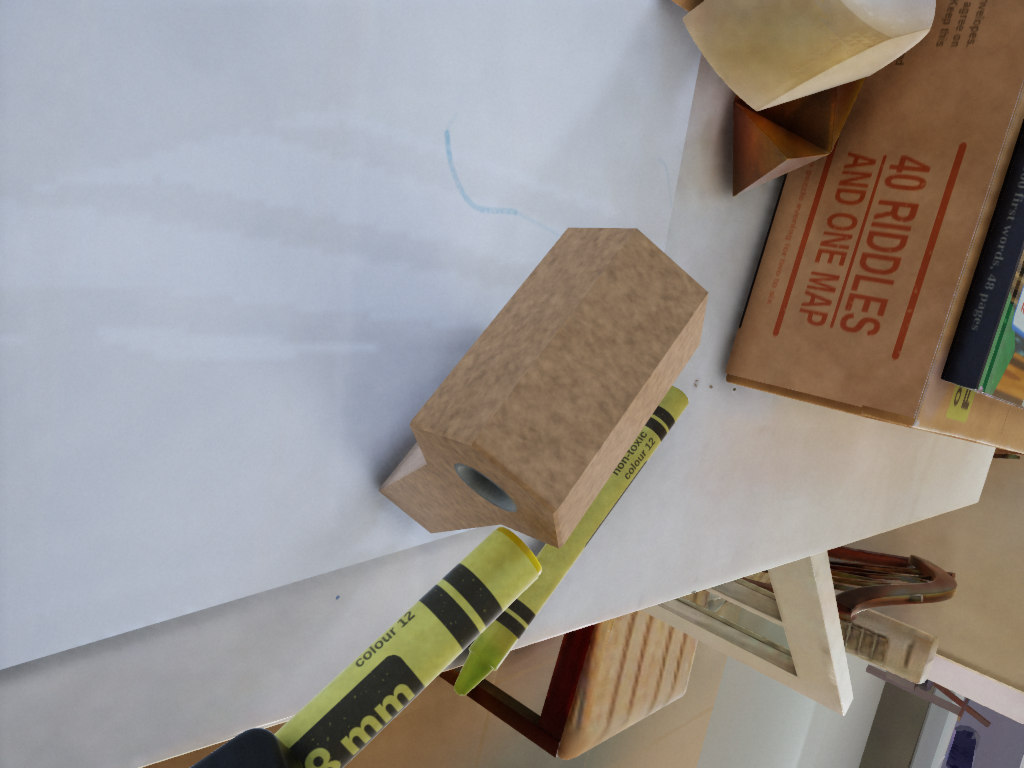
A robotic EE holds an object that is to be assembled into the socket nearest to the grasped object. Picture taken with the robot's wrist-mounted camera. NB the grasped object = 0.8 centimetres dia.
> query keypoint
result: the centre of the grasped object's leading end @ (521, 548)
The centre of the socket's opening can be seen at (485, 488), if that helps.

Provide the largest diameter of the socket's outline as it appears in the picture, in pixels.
68 px
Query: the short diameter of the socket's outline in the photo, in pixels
17 px
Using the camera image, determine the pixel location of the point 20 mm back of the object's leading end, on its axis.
(400, 663)
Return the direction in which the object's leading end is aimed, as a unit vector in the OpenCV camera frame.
[0.72, -0.61, 0.34]
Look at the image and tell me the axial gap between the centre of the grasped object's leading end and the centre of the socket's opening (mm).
4 mm
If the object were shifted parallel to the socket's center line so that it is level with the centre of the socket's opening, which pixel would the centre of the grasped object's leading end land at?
(537, 526)
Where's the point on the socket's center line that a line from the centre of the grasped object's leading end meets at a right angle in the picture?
(468, 510)
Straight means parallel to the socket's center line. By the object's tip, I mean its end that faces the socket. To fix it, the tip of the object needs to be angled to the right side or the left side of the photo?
It needs to be angled to the left side.
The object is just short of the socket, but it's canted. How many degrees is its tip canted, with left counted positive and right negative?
-11°
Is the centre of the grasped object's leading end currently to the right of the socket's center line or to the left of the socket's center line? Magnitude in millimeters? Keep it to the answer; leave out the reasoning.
Right, 8 mm
